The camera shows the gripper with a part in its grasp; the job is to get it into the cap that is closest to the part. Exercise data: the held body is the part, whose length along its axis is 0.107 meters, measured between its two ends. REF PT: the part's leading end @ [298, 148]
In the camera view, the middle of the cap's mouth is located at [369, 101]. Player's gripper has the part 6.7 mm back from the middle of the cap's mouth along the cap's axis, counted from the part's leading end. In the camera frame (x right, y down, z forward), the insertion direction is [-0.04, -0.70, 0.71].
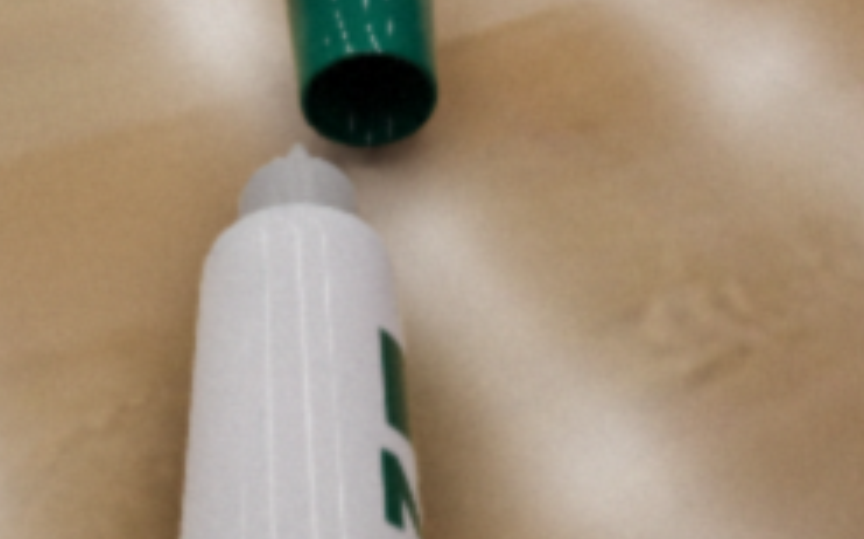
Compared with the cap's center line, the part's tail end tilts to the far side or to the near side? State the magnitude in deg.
near side, 4.1 degrees

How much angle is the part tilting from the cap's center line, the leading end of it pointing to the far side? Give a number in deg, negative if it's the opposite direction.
4.1

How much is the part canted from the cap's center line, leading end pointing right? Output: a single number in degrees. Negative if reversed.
0.6

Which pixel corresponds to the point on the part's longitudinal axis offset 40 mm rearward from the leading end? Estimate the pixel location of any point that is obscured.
[302, 524]

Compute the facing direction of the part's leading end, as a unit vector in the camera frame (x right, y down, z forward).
[-0.03, -0.65, 0.76]

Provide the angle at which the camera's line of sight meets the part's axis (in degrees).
43.7 degrees

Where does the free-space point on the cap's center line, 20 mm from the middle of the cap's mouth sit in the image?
[384, 252]

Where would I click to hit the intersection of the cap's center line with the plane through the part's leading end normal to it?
[373, 147]

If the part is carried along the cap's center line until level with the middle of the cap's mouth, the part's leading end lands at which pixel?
[297, 101]
